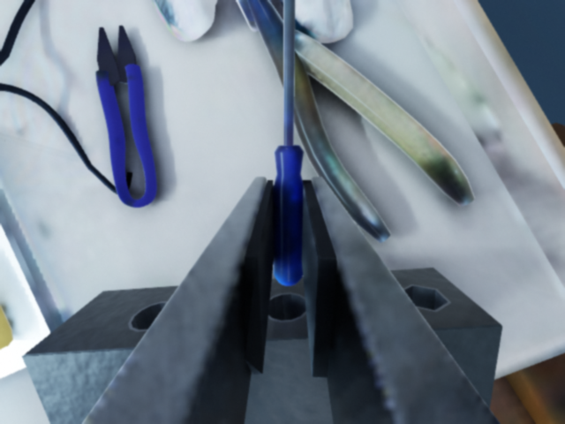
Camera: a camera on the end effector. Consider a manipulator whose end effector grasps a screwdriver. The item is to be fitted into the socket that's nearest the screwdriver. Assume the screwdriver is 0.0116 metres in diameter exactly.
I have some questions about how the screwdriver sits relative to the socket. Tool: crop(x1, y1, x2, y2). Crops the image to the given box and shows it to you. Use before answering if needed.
crop(190, 160, 390, 360)
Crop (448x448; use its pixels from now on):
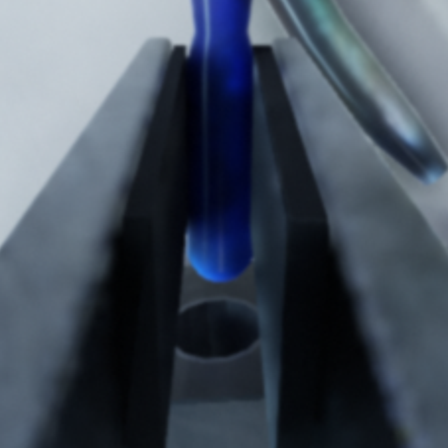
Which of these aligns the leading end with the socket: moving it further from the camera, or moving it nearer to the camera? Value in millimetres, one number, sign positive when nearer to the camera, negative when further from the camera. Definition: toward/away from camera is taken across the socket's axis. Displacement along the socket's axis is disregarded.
-0.7
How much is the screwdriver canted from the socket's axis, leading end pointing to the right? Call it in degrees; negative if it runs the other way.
-5
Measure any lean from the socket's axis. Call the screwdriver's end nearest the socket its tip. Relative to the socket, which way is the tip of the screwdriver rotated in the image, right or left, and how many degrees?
Left, 5 degrees
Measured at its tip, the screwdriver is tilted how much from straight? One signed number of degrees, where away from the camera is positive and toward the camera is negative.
+5°
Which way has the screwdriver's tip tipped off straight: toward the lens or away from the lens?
Away from the lens, by 5°.
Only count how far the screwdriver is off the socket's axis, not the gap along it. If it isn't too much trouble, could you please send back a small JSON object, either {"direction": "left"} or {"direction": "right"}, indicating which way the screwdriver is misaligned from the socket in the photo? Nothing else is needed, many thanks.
{"direction": "right"}
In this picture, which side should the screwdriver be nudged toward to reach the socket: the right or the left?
It should be nudged toward the left.
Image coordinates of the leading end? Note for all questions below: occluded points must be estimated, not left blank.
[220, 267]
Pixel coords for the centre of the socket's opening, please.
[215, 326]
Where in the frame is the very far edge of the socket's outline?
[213, 300]
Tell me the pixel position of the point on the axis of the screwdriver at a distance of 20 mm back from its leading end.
[221, 161]
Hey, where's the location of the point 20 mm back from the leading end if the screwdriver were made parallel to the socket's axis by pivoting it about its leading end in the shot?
[210, 157]
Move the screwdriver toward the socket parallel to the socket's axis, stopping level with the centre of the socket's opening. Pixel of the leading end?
[225, 328]
